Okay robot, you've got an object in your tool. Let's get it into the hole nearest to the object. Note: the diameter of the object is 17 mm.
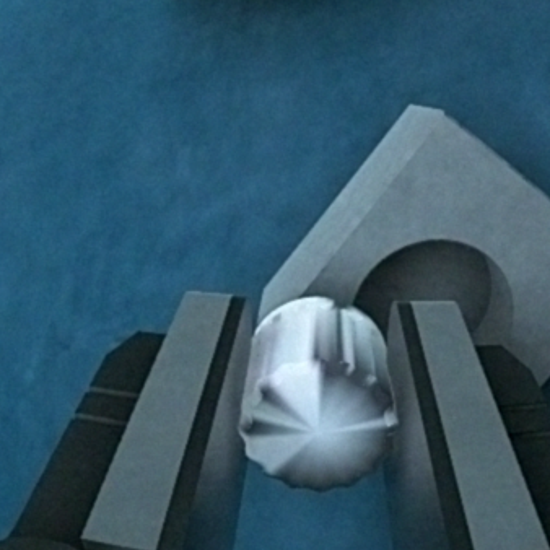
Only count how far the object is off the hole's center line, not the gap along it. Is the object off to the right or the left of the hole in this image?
The left

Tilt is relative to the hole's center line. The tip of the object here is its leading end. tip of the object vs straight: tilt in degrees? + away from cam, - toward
+2°

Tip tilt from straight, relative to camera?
2° away from the camera.
